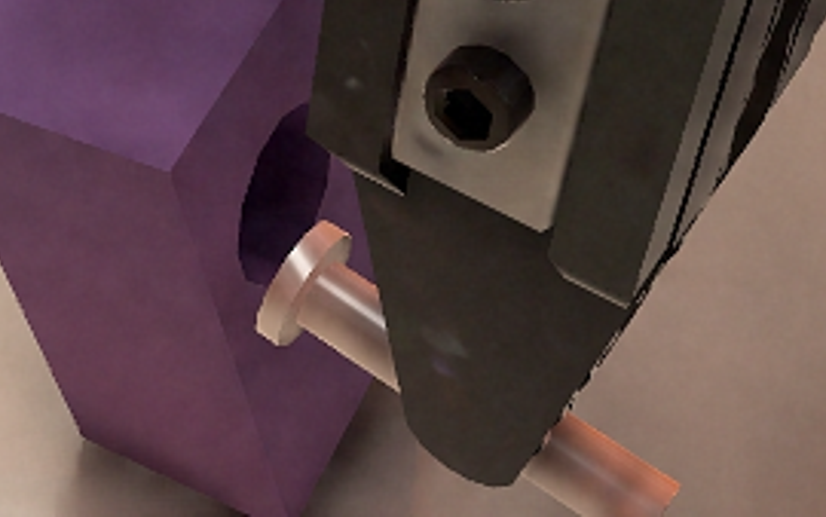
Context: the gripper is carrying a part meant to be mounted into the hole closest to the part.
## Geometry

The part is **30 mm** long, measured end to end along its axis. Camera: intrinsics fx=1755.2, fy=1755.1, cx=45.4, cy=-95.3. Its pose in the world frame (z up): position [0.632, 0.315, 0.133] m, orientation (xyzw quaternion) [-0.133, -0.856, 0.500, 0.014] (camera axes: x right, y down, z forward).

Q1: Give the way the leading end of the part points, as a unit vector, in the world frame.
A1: [0.58, -0.77, 0.26]
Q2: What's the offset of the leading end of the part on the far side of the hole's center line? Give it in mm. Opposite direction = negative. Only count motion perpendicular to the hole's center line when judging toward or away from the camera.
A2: -8.0
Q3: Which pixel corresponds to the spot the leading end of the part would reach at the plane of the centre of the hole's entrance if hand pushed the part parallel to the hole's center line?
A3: (224,250)
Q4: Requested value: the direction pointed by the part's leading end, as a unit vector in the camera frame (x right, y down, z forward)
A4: [-0.77, -0.46, 0.44]
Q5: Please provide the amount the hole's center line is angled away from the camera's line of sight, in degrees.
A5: 67 degrees
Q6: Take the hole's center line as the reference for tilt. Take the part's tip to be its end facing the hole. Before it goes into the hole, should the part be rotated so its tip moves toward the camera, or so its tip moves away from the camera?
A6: It should be rotated so its tip moves away from the camera.
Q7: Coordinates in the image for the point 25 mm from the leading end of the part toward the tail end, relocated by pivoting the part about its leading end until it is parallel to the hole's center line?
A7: (619,398)
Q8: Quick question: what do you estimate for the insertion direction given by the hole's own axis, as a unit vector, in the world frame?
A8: [0.65, -0.76, 0.00]
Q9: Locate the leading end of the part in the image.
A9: (293,276)
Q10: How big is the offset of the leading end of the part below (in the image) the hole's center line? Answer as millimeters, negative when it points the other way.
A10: 5.8
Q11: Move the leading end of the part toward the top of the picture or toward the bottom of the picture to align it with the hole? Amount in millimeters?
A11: up, 5.8 mm
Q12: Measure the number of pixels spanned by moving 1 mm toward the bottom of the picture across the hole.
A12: 12.3
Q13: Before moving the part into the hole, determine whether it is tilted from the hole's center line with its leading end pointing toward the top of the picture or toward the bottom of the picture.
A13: up
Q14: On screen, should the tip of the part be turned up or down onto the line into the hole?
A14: down
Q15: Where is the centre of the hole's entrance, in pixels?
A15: (286,194)
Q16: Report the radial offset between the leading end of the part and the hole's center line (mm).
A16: 9.9 mm
